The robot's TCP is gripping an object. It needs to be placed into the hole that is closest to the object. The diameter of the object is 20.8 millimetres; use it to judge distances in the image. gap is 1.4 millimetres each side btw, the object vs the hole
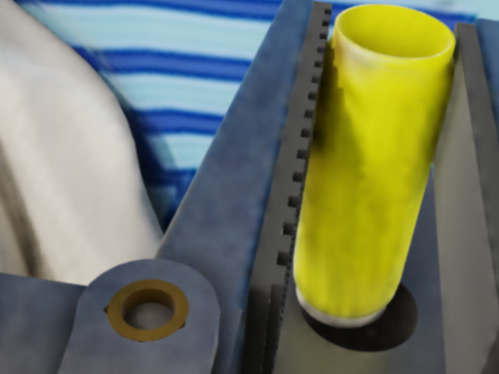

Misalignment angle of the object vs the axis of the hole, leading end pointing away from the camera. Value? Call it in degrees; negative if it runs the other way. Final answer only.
4

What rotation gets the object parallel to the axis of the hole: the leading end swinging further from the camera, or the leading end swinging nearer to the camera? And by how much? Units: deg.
4° nearer

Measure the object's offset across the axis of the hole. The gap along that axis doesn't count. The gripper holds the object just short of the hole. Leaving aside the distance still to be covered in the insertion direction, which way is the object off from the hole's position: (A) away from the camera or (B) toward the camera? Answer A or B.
A

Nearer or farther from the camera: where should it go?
nearer

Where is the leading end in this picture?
(341, 291)

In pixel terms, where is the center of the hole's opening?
(358, 305)

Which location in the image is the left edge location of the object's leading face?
(297, 281)

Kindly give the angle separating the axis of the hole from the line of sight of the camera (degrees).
46

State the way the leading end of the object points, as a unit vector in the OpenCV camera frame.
[-0.11, 0.80, 0.59]

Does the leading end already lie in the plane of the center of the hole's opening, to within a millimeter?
Yes

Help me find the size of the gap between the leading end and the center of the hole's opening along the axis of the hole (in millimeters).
0.8

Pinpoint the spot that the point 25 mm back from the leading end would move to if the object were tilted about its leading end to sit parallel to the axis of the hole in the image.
(362, 189)

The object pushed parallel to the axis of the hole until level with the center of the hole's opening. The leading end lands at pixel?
(341, 294)
